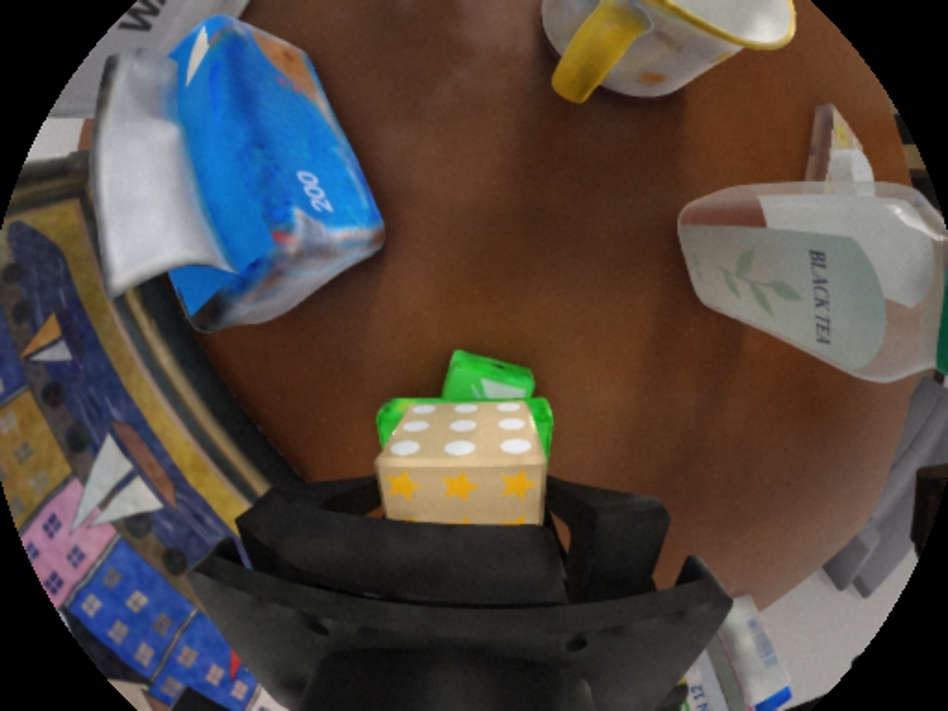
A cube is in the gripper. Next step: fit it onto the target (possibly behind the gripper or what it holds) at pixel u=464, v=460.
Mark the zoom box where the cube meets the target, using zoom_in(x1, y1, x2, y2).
zoom_in(340, 270, 660, 590)
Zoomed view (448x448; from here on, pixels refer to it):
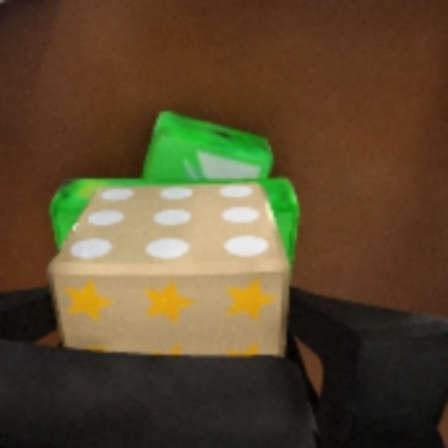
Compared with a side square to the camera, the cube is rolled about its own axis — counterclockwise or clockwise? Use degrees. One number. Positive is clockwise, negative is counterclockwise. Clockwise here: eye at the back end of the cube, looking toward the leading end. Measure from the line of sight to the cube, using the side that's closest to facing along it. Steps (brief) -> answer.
Across its leading end, its midline runs from (104,258) to (261,254)
Square to the camera, that would run from (104,249) to (260,263)
So it's rolled about 8° counterclockwise
Answer: -8
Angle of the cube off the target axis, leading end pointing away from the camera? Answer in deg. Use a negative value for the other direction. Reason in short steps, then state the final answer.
If it were straight, the cube would be seen about 37° from end-on
It's seen about 29° from end-on
Its back end leans 37 - 29 = 8° towards the camera, so its leading end points away from the camera
Answer: 8
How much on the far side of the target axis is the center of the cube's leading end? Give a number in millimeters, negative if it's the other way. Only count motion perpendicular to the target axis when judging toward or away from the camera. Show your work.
Leading end at (182,257), target at (174,266)
Gap along the axis ≈ 5.3 mm
Pushed straight on, it lands at (182,248)
Its miss has a component of 18.3 px towards the camera
Scale that way ≈ 2.26 px/mm
Offset = 18.3 / 2.26 = 8.1 mm
Answer: -8.1
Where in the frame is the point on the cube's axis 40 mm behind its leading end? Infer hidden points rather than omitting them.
(175,329)
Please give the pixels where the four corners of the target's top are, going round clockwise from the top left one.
(50,208), (298,208), (285,311), (70,309)
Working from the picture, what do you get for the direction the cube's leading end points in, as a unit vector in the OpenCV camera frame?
[0.04, -0.20, 0.98]
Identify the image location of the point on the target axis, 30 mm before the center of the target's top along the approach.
(169,325)
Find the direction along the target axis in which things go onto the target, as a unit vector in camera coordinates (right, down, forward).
[0.03, -0.34, 0.94]
